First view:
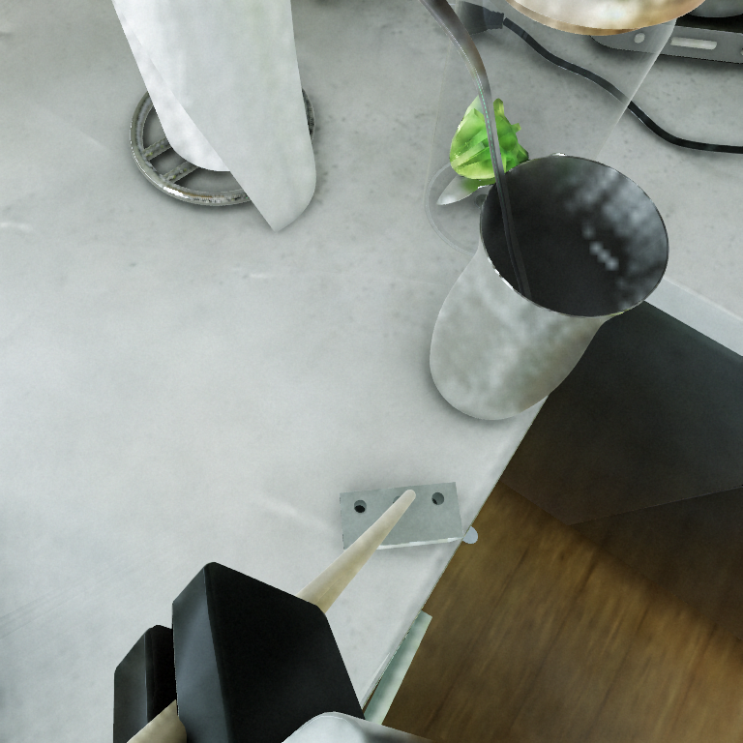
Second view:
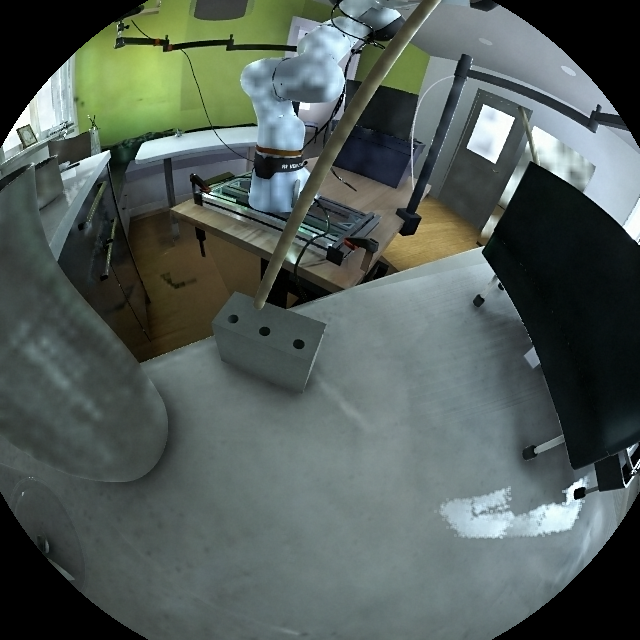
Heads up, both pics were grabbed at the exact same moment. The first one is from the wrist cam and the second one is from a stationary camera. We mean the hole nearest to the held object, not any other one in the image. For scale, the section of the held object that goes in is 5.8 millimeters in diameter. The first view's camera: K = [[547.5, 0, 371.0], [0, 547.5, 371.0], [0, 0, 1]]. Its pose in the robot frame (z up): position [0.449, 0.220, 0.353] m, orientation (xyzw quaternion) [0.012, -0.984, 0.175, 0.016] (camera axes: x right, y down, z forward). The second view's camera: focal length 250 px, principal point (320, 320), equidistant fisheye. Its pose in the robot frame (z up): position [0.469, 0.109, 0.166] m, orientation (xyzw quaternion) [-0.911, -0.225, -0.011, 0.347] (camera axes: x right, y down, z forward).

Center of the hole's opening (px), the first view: (399, 502)
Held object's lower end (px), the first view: (410, 495)
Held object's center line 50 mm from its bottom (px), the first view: (398, 508)
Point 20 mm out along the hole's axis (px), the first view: (402, 497)
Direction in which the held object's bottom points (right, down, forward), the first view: [0.17, 0.11, 0.98]
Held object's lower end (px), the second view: (257, 307)
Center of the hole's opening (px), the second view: (264, 331)
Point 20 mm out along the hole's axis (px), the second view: (264, 308)
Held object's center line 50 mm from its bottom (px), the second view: (294, 223)
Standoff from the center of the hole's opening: 20 mm
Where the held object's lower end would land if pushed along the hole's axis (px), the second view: (257, 330)
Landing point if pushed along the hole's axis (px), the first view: (406, 499)
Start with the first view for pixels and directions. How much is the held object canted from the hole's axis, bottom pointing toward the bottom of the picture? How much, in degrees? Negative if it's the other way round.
-13
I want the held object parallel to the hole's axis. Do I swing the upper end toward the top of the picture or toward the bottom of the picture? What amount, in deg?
Up, 13 degrees
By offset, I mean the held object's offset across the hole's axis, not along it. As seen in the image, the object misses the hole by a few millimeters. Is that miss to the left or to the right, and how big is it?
To the right, 4 mm
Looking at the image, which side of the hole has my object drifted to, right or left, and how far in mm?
Right, 4 mm
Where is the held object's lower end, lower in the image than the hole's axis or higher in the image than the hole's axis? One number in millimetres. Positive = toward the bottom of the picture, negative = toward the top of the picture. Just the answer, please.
-1
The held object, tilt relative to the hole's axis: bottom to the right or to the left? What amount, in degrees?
Right, 12 degrees
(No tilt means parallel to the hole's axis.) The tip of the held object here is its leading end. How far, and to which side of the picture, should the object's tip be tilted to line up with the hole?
12° to the left
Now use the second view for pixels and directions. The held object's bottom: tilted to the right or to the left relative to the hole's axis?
Left
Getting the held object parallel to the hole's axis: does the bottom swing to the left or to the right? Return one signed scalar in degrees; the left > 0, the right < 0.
-17
